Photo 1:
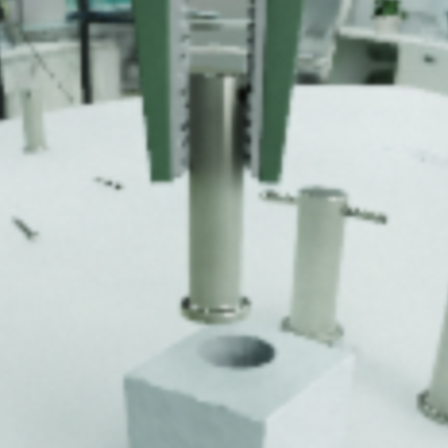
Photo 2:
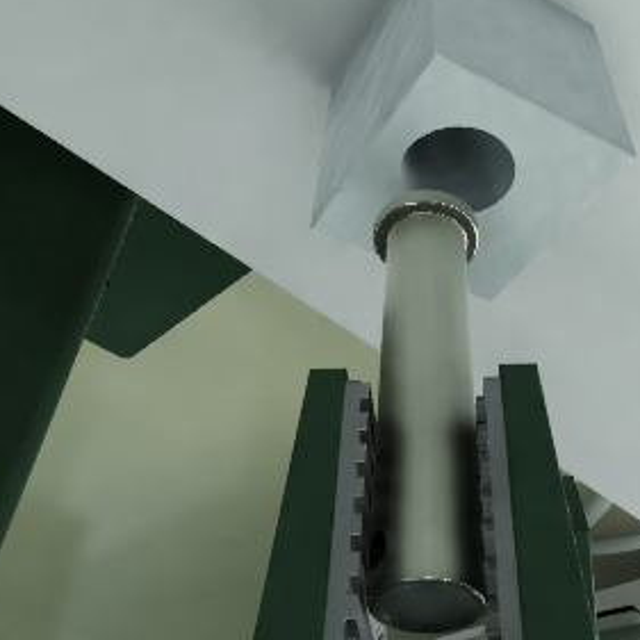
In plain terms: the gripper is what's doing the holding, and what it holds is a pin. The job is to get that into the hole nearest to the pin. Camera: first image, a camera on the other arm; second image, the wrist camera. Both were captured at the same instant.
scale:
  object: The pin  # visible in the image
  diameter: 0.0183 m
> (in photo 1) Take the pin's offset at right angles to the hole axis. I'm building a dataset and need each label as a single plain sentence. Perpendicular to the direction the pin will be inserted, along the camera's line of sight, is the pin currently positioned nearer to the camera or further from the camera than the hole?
It is positioned nearer to the camera.
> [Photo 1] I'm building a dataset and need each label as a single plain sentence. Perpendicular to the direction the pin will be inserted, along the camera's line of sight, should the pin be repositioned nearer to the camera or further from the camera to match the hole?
It should be repositioned further from the camera.
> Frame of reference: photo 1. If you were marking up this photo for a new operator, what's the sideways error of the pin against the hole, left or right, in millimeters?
Left, 5.9 mm
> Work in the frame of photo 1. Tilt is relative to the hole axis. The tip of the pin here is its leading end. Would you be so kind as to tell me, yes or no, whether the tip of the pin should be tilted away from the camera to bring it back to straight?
Yes
